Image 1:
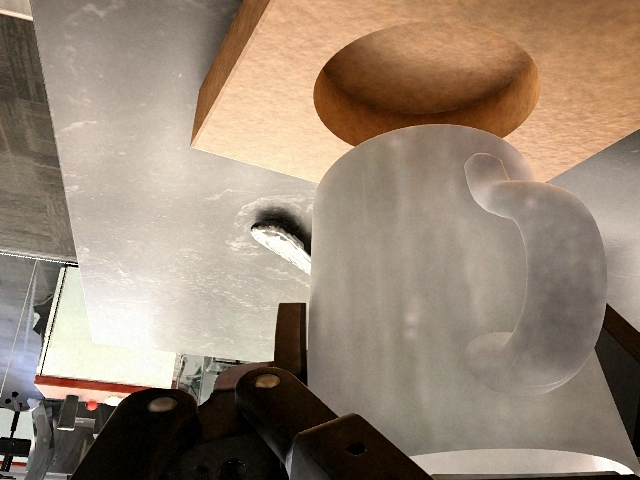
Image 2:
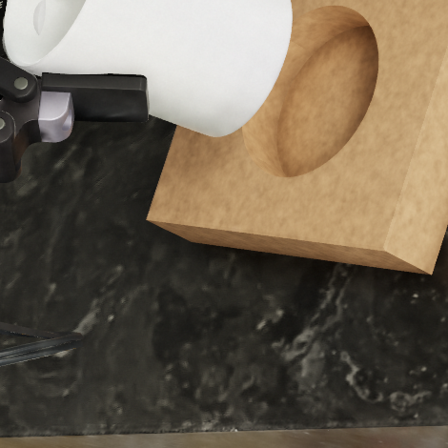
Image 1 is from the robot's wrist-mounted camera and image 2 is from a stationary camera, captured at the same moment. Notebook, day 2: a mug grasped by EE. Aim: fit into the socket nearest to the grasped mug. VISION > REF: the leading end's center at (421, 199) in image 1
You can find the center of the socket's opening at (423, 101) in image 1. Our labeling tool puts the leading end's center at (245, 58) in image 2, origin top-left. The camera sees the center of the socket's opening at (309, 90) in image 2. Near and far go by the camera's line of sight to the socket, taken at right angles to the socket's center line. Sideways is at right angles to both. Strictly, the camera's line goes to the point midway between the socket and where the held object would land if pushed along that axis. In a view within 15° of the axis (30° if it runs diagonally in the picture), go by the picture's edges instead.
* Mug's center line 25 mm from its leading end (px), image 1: (431, 270)
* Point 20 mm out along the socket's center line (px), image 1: (424, 155)
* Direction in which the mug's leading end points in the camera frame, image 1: [-0.02, -0.81, 0.59]
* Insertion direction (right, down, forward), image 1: [0.06, -0.91, 0.40]
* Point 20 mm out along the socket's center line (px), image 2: (273, 71)
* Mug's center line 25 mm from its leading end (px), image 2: (190, 34)
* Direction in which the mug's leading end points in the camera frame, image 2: [0.80, 0.28, 0.52]
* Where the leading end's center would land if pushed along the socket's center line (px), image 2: (308, 93)
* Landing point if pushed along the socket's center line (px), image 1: (420, 100)
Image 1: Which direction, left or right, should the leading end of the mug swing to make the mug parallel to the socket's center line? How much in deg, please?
5.9° right
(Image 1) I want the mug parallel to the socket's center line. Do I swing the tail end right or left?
Left
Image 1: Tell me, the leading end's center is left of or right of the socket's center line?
Left
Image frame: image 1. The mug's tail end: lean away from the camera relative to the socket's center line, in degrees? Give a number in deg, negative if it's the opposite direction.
-11.3
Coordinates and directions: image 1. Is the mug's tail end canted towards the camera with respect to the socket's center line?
Yes
